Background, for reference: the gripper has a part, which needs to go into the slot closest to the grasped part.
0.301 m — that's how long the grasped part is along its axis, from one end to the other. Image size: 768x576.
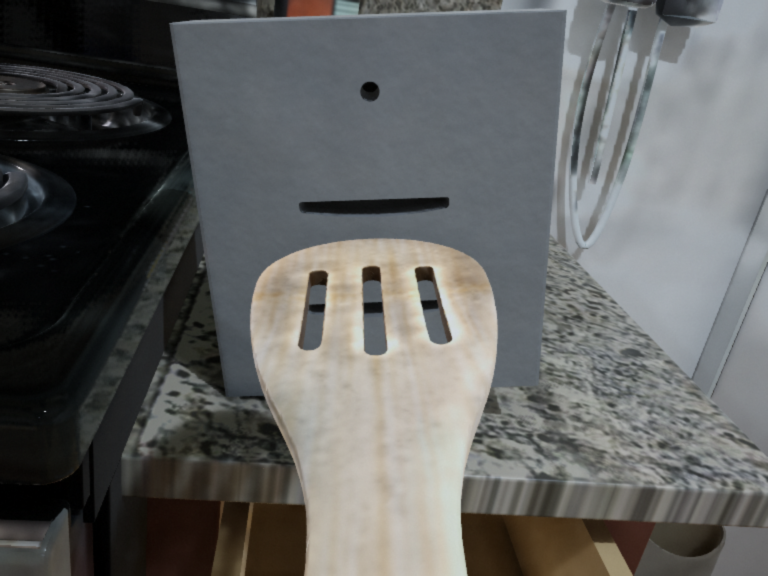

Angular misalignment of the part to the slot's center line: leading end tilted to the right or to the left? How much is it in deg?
1° left
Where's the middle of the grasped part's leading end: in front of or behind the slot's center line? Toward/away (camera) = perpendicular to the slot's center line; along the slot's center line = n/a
in front
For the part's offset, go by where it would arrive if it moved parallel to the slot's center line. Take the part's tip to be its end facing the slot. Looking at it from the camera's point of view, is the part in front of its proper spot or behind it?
front
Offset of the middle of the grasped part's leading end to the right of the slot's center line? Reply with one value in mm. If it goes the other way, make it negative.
-2
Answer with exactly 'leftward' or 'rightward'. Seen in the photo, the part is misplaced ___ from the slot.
leftward
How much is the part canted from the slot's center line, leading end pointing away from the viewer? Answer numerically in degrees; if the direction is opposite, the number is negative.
+1
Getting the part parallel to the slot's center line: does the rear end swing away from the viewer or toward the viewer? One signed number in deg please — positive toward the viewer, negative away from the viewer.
-1
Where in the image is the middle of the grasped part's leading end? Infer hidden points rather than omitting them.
[370, 243]
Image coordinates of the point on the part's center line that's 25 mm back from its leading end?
[371, 274]
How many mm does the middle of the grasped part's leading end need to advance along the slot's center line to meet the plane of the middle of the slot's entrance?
58 mm
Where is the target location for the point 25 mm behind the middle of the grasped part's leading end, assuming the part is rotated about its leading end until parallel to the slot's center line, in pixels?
[370, 276]
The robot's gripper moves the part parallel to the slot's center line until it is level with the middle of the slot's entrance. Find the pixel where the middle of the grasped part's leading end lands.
[370, 191]
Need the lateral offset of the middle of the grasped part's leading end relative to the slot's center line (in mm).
7
